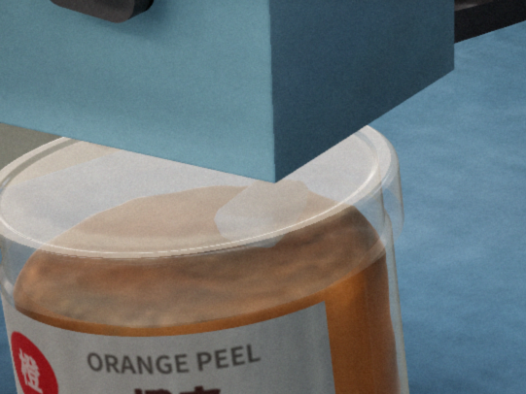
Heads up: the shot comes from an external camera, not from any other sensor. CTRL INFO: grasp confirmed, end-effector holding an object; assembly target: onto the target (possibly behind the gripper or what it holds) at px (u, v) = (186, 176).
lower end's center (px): (223, 94)
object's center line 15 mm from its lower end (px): (220, 25)
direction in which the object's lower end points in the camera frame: [0.01, 0.91, 0.42]
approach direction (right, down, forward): [0.10, 0.91, 0.39]
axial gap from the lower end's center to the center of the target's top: 0.0115 m
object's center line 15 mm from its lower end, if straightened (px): (214, 24)
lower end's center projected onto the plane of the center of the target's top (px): (230, 146)

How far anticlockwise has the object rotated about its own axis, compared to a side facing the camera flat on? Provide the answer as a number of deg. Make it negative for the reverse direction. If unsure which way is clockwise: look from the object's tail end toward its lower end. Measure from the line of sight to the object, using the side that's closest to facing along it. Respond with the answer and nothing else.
-34

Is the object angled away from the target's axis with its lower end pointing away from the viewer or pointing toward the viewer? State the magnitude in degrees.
away, 2 degrees

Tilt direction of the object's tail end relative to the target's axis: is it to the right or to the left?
right

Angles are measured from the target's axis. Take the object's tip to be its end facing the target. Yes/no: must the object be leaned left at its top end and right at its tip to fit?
yes

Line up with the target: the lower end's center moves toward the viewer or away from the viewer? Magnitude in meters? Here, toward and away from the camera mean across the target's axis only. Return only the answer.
toward, 0.0138 m
